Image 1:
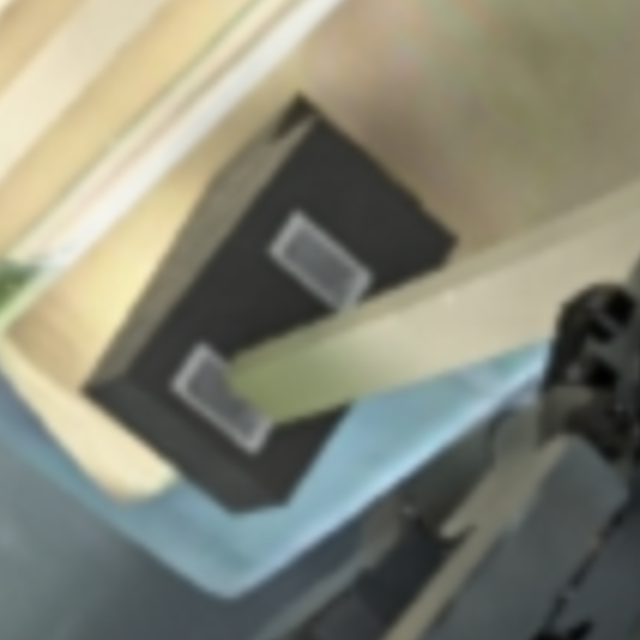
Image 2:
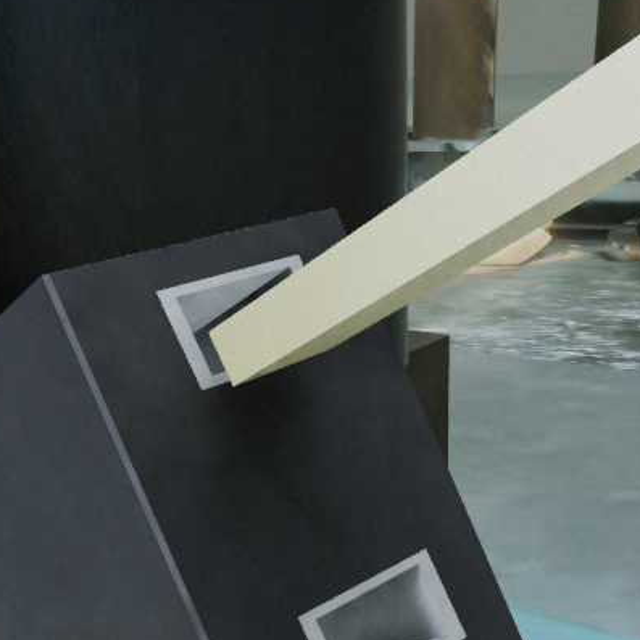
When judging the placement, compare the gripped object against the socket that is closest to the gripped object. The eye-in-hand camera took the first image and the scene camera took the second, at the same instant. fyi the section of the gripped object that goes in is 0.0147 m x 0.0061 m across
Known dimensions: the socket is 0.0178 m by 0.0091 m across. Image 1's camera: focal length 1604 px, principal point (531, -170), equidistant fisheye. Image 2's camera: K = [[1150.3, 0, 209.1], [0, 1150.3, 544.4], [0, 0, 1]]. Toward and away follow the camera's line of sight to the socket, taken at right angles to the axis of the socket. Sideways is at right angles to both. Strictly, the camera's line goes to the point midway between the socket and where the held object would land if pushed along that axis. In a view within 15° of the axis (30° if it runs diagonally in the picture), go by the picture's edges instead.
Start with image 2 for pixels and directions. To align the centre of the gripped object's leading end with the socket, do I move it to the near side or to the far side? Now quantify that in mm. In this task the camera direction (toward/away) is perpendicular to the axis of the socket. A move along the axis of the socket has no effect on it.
far side, 3.5 mm
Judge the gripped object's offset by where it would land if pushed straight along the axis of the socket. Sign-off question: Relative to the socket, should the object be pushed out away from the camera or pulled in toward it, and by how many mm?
Out away from the camera, 3.5 mm
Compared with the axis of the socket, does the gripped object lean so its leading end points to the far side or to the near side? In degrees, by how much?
0°
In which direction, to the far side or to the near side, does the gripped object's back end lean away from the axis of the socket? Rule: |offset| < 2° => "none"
none
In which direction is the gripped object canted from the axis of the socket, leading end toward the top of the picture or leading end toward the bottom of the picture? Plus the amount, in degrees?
0°
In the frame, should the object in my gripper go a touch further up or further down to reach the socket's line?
up
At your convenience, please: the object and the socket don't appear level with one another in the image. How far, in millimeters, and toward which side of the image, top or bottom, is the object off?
Toward the bottom, 3.1 mm
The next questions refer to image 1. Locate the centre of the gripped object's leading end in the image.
(254, 390)
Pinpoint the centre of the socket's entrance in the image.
(227, 398)
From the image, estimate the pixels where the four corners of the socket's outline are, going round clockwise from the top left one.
(205, 353), (272, 408), (248, 442), (180, 387)
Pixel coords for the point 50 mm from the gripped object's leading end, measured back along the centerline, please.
(364, 351)
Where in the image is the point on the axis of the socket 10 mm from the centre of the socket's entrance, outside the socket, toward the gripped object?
(246, 391)
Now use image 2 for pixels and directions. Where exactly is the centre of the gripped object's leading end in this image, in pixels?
(268, 342)
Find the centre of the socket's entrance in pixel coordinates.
(252, 318)
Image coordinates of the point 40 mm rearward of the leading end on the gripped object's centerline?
(572, 150)
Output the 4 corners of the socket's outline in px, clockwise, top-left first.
(175, 296), (291, 265), (323, 339), (210, 376)
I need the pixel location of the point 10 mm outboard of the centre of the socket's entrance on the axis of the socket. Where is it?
(309, 281)
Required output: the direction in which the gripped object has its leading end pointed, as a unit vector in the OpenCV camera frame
[-0.55, 0.23, 0.80]
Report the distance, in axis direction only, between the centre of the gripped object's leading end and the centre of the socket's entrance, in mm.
3.8 mm
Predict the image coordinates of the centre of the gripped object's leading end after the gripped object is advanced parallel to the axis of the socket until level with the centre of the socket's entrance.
(247, 355)
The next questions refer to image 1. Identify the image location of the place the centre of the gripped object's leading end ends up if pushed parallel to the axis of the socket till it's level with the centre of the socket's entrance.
(247, 393)
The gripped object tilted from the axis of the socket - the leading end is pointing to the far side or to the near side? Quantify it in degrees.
0°
